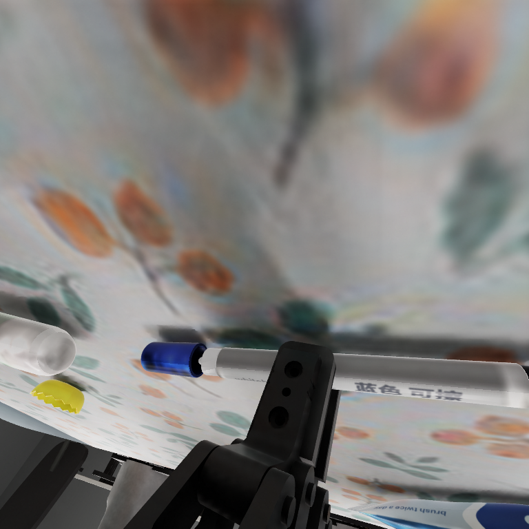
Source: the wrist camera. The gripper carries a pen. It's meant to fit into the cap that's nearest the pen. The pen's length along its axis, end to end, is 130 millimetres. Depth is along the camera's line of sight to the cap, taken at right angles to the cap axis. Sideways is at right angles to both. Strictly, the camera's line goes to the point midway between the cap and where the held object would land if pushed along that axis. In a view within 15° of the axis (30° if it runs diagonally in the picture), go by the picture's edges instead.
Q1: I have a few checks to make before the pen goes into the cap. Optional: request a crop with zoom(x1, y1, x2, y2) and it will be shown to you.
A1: zoom(150, 290, 260, 400)
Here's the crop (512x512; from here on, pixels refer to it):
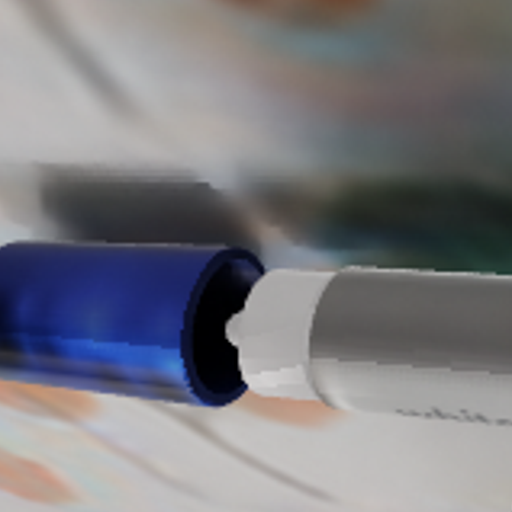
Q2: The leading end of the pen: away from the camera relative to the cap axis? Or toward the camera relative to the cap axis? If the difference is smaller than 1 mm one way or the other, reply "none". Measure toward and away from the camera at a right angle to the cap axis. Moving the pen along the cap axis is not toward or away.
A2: toward
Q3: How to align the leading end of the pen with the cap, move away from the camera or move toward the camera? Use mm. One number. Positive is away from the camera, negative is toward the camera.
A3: 1.7
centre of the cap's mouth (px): (231, 326)
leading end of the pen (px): (229, 328)
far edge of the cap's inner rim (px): (267, 328)
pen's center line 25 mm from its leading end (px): (445, 345)
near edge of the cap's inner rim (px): (192, 322)
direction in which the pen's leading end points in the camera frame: [-0.93, 0.06, 0.36]
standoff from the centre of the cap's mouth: 0.9 mm
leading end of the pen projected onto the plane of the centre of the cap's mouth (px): (222, 327)
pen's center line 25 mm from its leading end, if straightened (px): (444, 345)
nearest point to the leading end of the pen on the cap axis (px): (238, 326)
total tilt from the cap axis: 0°
